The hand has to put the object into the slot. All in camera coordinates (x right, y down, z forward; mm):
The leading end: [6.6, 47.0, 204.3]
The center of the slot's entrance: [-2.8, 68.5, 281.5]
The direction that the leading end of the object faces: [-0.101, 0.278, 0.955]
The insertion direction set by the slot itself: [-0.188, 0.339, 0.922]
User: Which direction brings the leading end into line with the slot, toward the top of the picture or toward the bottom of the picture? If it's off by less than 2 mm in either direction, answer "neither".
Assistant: up
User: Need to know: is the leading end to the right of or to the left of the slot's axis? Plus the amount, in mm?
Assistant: left, 6 mm
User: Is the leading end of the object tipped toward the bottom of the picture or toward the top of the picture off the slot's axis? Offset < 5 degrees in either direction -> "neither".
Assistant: neither
